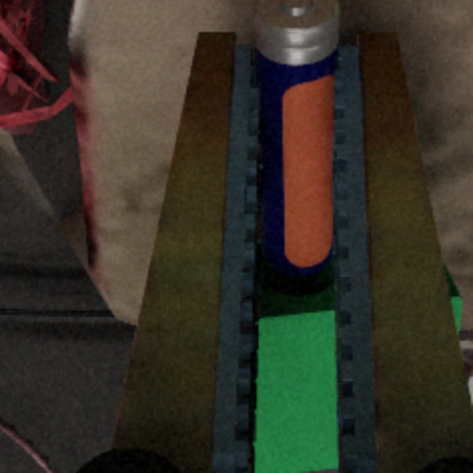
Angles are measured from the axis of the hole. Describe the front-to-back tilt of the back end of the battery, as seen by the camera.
Leaning toward the camera

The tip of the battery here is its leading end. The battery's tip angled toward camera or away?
away

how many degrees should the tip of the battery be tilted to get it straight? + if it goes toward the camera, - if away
+9°

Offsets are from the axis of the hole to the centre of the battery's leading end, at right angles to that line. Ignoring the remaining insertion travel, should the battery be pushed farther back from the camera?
No.

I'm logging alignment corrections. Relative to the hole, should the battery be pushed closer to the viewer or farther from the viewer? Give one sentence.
It should be pushed closer to the viewer.

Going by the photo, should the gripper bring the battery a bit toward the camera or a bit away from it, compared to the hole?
A bit toward the camera, 2.0 mm.
